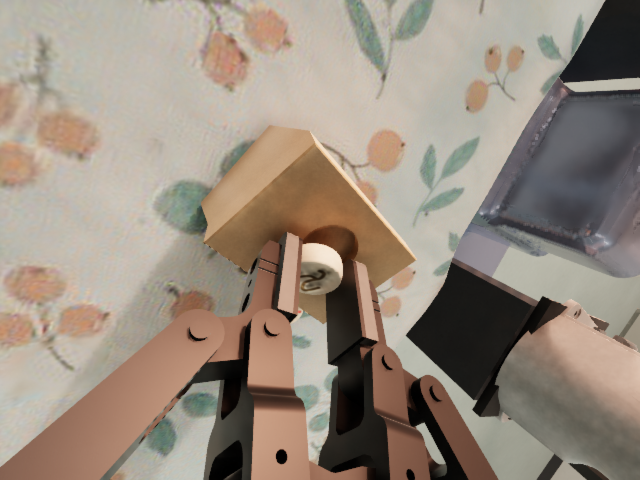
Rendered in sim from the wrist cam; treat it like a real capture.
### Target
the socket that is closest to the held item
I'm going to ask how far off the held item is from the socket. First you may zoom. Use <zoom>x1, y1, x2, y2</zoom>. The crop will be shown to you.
<zoom>210, 130, 390, 310</zoom>
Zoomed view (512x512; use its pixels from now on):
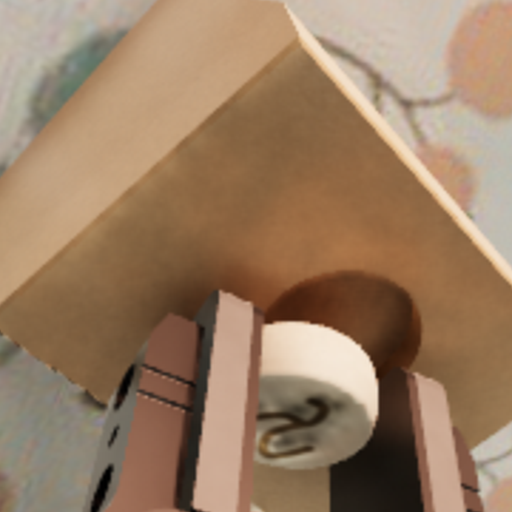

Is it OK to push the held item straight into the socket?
No. Swing the held item's tail end 14.6° to the right and 9.0° toward the viewer, pivoting on its leading end. Shift the held item 7.3 mm to the right and 1.6 mm away from the viewer. Then slide it straight in.
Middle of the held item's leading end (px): [296, 371]
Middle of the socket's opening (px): [338, 344]
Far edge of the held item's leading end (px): [314, 417]
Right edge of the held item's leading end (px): [374, 365]
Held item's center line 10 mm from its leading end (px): [292, 425]
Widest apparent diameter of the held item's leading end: 156 px
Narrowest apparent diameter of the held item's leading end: 99 px
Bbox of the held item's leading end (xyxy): [218, 318, 374, 418]
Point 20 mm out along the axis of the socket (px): [366, 430]
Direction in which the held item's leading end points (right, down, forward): [0.05, -0.73, 0.68]
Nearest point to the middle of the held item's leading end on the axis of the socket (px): [345, 366]
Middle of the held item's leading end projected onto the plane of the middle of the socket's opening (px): [291, 348]
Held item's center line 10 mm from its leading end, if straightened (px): [307, 415]
